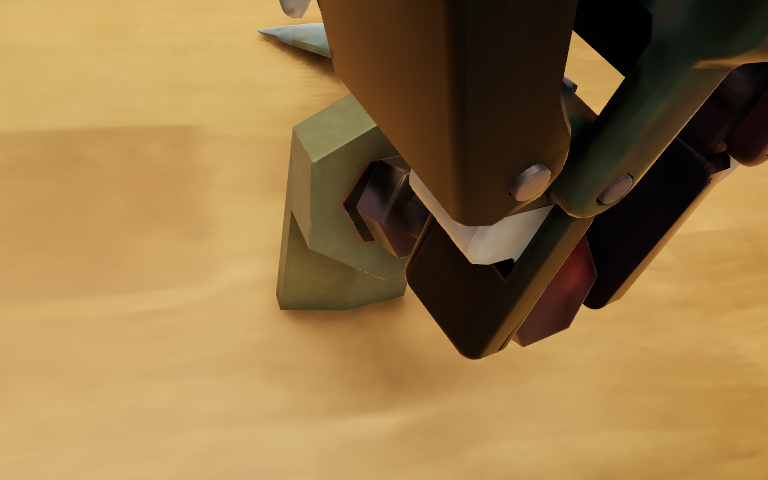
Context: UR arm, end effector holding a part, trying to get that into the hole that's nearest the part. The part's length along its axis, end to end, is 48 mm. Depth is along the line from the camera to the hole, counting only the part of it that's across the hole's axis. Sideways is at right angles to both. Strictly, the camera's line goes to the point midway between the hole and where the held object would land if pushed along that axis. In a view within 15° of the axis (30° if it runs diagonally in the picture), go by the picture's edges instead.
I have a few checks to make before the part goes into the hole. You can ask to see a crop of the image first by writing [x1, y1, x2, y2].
[230, 70, 630, 470]
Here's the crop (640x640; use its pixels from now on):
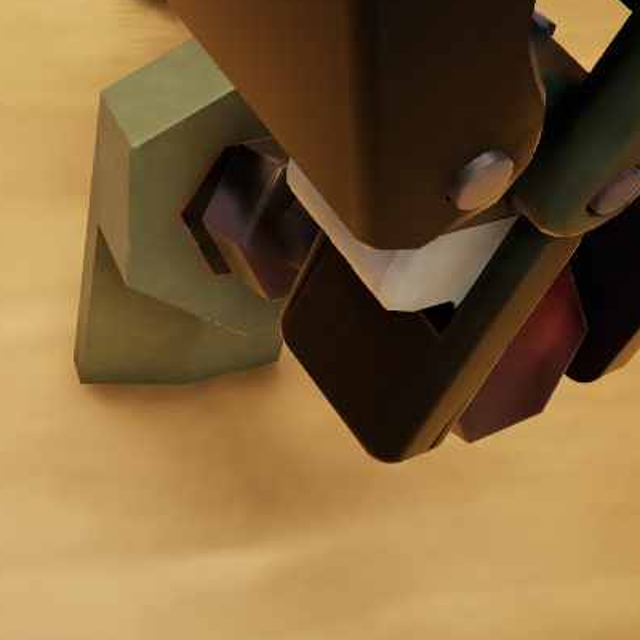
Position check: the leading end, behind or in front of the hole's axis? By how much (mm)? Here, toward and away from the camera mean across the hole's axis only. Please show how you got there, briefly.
Leading end at (266, 200), hole at (259, 209)
Gap along the axis ≈ 4.1 mm
Pushed straight in, it lands at (256, 187)
Its miss has a component of 20.0 px toward the viewer
Scale that way ≈ 5.87 px/mm
Offset = 20.0 / 5.87 = 3.4 mm
So: 3.4 mm in front
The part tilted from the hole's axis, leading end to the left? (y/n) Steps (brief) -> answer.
Leading end at (266, 200)
30 mm back along its center line: (410, 288)
If it were straight, that would be at (348, 314)
The difference has a component of 66.8 px to the right
At about 8.43 px/mm, that's 66.8 / 8.43 = 7.9 mm
Its rear end leans asin(7.9 / 30) = 15° that way, so its leading end points to the left
So: Yes
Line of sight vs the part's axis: 43°
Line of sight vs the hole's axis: 34°
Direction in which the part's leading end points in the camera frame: [-0.57, -0.40, 0.72]
